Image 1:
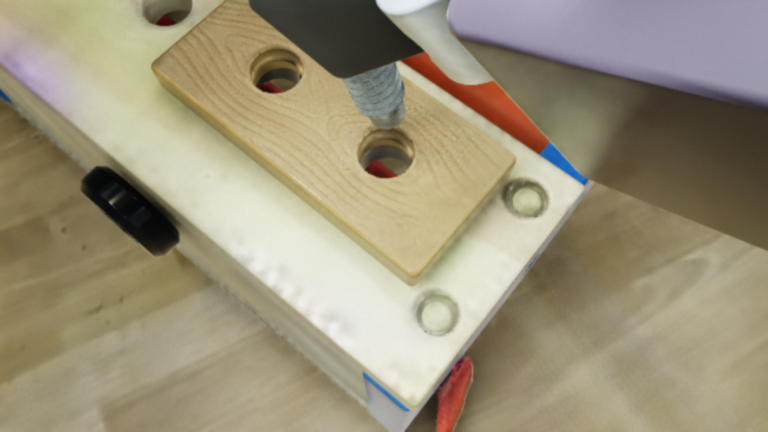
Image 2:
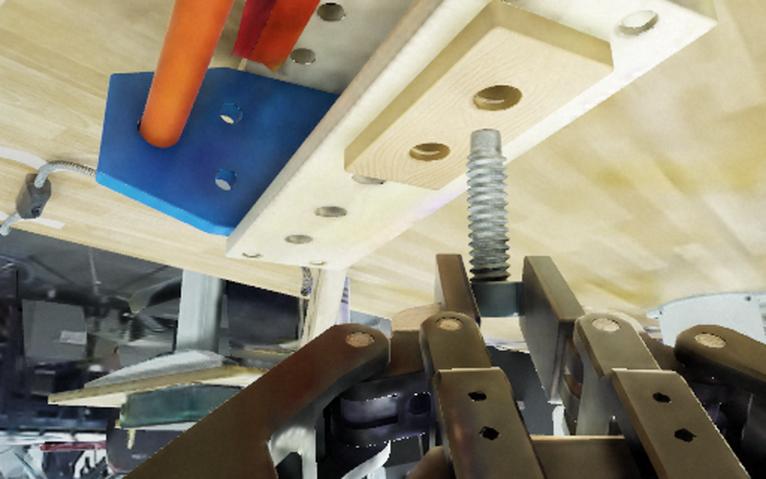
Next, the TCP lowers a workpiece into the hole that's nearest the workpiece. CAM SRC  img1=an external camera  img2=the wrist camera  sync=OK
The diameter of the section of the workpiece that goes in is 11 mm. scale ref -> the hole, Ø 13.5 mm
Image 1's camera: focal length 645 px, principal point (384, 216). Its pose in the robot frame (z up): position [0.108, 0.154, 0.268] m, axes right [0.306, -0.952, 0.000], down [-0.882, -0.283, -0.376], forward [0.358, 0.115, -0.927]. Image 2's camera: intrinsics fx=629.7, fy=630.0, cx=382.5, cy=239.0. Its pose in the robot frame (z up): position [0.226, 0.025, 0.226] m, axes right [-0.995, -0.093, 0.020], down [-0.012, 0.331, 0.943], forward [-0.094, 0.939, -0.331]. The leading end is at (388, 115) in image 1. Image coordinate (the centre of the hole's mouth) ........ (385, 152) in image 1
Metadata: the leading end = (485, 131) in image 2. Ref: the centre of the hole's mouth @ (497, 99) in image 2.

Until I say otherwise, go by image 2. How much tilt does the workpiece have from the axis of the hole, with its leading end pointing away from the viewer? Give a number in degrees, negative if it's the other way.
-15

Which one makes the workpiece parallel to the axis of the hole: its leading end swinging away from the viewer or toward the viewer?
Away

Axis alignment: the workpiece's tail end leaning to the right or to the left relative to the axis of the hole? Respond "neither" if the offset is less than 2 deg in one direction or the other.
Left

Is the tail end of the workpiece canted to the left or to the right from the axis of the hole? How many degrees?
3 deg left

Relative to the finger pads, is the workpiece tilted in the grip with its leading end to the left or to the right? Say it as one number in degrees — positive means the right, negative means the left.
-1
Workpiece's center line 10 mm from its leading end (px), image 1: (377, 89)
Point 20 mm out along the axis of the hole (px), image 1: (386, 108)
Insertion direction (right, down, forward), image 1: [0.00, 0.38, 0.93]
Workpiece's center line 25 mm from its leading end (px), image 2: (488, 221)
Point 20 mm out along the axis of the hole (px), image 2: (503, 163)
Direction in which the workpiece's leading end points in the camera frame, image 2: [-0.02, -1.00, 0.08]
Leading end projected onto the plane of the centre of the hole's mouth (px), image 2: (482, 99)
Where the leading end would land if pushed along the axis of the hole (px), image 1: (388, 137)

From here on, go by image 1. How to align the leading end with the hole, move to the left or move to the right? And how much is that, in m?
0.0006 m left
